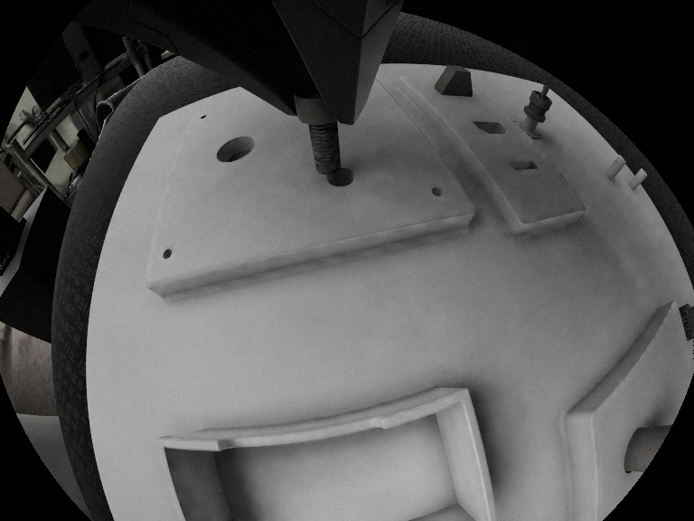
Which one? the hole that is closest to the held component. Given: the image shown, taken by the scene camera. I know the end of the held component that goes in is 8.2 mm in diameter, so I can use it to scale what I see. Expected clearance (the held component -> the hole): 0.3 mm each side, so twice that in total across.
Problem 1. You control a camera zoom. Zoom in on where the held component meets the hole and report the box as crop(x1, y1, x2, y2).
crop(260, 80, 390, 210)
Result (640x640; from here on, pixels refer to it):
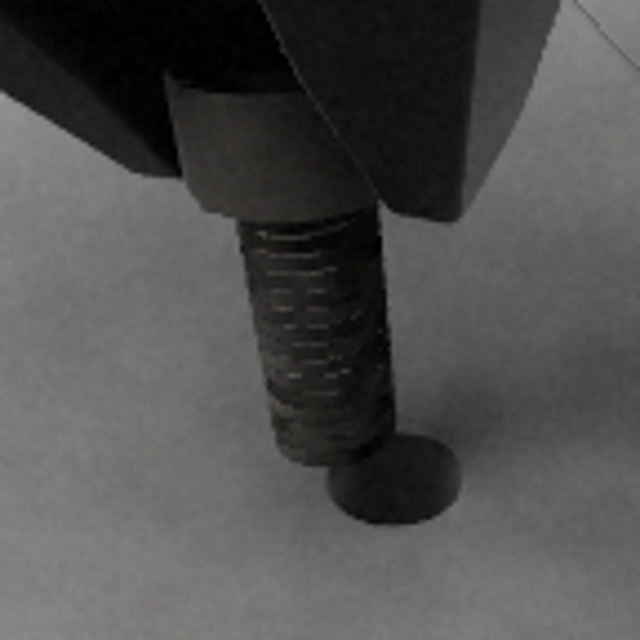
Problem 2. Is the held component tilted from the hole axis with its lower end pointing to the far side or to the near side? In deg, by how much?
far side, 1 deg
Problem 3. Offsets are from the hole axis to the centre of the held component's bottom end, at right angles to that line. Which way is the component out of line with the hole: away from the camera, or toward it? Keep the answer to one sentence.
It is out of line away from the camera.
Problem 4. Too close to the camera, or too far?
Too far.
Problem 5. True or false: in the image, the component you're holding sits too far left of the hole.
True
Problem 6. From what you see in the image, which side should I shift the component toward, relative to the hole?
The right
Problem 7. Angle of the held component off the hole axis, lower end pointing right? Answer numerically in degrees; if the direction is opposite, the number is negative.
1
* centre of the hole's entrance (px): (395, 476)
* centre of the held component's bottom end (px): (335, 427)
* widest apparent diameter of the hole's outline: 134 px
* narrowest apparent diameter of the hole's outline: 90 px
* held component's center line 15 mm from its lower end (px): (311, 242)
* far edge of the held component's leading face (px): (332, 387)
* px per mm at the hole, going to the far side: 10.2
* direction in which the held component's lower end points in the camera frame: [0.04, 0.44, 0.89]
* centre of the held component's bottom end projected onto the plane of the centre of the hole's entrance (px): (338, 455)
